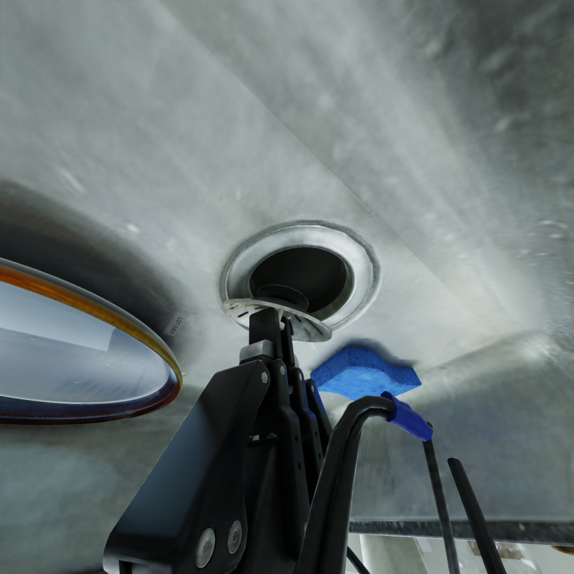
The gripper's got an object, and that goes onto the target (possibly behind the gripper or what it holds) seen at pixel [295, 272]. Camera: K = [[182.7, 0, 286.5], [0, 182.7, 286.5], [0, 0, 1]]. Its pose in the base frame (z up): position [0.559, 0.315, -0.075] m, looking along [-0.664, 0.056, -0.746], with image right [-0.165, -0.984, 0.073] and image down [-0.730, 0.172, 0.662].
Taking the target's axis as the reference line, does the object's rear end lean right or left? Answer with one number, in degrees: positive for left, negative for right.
20
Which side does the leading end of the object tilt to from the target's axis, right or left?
right
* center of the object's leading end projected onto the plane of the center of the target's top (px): [282, 272]
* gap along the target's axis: 30.4 mm
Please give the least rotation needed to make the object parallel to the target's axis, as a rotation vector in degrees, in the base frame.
[21, 18, 0]
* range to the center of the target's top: 17.3 cm
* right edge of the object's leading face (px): [307, 299]
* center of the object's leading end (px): [284, 294]
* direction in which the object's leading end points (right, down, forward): [0.24, -0.87, 0.43]
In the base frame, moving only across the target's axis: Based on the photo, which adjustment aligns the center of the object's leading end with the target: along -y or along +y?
-y
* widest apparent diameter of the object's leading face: 47 px
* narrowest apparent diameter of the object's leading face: 19 px
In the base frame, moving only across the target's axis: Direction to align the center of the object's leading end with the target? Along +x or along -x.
-x
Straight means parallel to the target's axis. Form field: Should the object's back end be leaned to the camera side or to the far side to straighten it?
The back end should be leaned 20° to the camera side.
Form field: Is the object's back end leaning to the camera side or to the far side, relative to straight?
The back end leans 20° to the far side.
